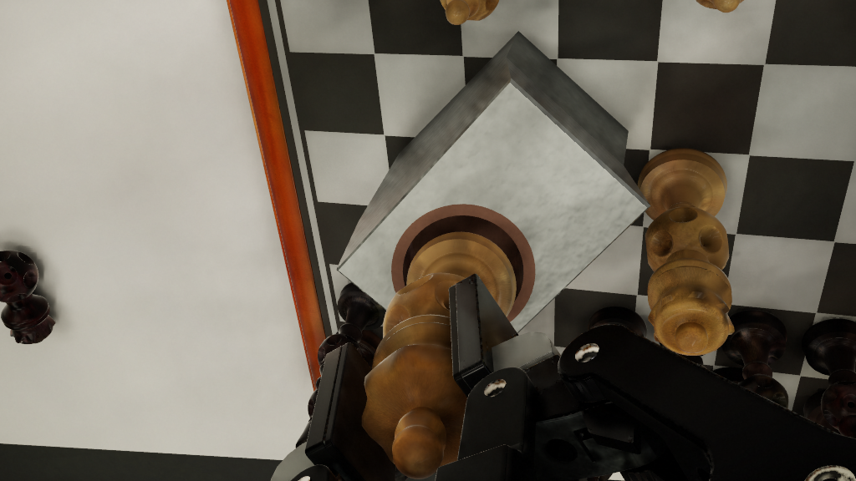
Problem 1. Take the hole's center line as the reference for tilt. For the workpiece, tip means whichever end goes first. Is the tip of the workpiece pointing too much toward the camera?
No

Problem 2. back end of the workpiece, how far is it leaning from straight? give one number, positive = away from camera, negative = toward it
-8°

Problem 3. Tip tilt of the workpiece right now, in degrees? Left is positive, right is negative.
-5°
